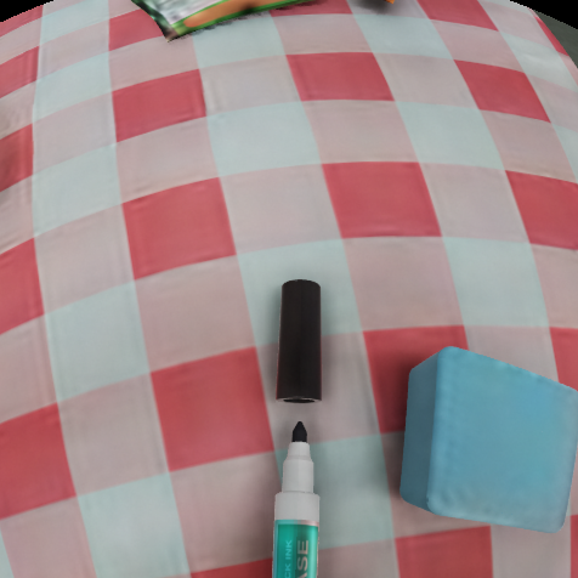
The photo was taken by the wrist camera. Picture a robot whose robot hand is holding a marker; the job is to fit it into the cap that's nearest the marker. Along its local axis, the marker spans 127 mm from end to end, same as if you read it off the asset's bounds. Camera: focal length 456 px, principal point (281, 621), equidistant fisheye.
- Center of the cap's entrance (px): (298, 400)
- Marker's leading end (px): (300, 421)
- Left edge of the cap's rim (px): (283, 400)
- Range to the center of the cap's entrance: 16.6 cm
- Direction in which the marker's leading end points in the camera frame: [0.04, -0.99, -0.11]
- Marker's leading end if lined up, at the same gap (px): (298, 422)
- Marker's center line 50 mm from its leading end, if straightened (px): (296, 561)

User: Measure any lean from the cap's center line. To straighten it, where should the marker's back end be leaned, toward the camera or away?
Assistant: It should be leaned away from the camera.

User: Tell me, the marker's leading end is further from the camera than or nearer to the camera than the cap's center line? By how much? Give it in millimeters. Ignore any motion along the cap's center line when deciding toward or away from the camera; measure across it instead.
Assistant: Can't tell exactly from this view: probably between 8.0 mm nearer and 7.0 mm further. I'd look again from closer, or from another side.
